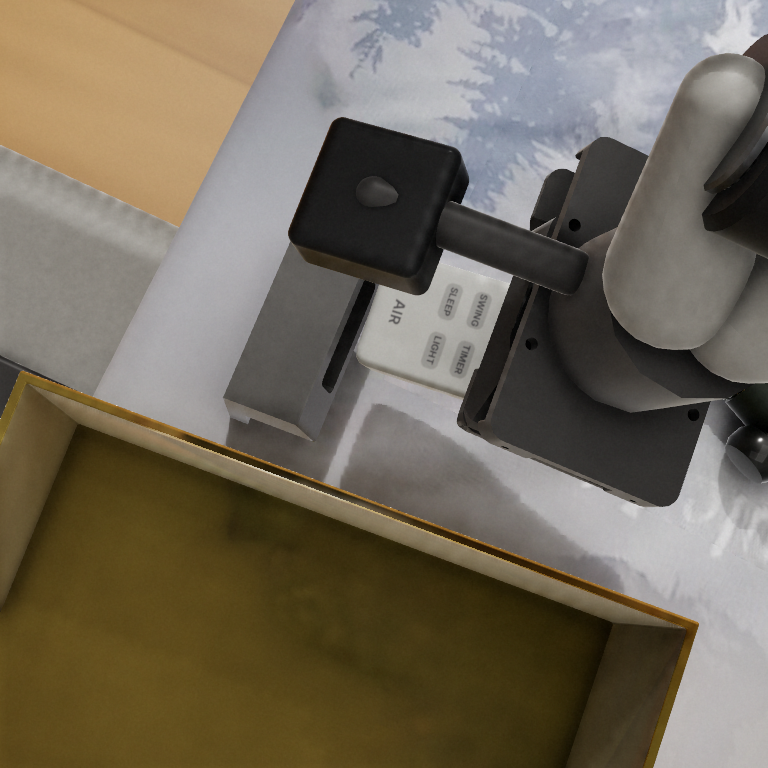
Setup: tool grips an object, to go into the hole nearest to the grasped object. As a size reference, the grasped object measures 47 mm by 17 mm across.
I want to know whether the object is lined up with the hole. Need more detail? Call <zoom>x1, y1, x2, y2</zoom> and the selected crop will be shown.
<zoom>180, 170, 540, 530</zoom>
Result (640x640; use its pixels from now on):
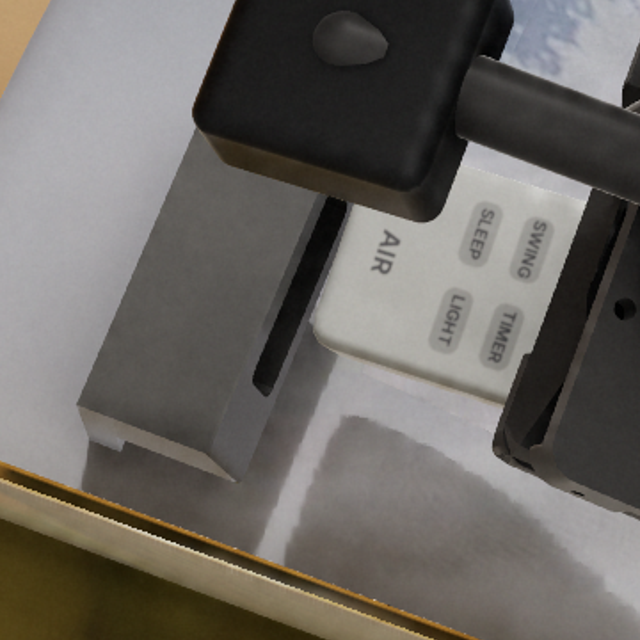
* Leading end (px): x=347, y=244
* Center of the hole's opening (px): x=300, y=291
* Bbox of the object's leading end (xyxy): [305, 143, 386, 343]
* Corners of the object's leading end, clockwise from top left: x=371, y=143, x=386, y=160, x=323, y=343, x=305, y=331
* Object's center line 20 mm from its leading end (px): x=431, y=271
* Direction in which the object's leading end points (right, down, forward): [-0.92, -0.30, 0.25]
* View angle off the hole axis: 73°
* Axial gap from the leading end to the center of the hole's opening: 6.4 mm
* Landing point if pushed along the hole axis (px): x=320, y=235
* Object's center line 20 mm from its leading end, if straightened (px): x=430, y=273

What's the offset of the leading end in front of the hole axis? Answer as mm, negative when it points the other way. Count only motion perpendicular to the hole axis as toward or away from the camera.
0.0

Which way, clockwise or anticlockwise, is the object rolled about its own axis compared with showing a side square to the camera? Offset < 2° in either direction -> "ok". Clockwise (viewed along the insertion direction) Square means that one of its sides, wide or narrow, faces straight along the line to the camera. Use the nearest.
Clockwise

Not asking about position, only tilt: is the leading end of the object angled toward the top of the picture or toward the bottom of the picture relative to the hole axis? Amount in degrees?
2° down

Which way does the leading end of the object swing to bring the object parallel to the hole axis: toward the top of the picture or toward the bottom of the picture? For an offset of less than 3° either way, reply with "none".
none

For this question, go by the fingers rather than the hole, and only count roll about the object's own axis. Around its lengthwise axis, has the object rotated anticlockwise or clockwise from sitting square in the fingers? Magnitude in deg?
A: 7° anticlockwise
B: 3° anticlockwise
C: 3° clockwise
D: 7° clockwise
A

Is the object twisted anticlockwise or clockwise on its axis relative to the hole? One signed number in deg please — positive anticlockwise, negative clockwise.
+6

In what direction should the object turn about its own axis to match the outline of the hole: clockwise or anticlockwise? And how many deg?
6° clockwise
